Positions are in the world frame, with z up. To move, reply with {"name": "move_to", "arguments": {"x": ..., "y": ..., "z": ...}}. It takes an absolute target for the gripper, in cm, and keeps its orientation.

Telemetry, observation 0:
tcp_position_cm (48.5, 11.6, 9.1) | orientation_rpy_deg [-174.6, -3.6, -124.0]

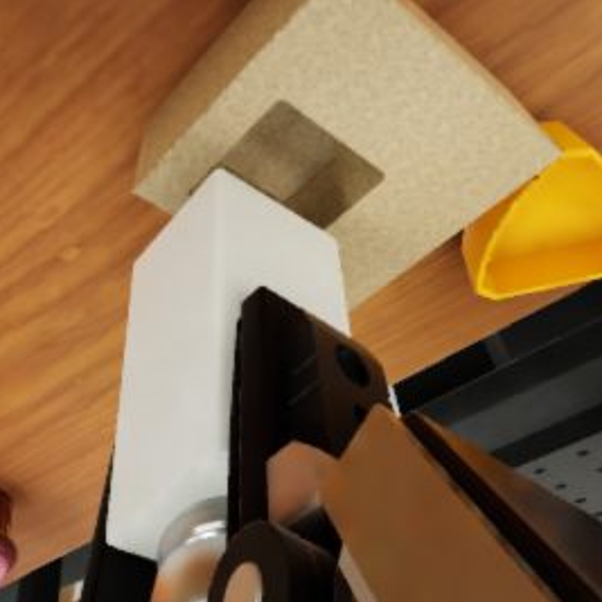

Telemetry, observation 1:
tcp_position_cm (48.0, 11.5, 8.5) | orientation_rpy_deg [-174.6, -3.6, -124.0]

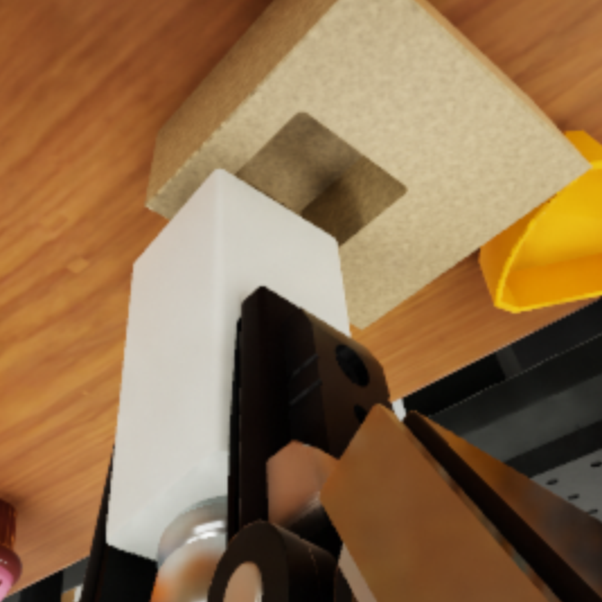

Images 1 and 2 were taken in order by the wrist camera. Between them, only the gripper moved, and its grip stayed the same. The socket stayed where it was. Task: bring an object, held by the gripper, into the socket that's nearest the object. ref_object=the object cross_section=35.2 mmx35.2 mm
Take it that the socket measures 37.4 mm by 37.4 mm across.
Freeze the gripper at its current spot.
{"name": "move_to", "arguments": {"x": 48.0, "y": 11.5, "z": 8.5}}
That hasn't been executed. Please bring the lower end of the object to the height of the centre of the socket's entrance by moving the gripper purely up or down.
{"name": "move_to", "arguments": {"x": 48.0, "y": 11.5, "z": 7.3}}
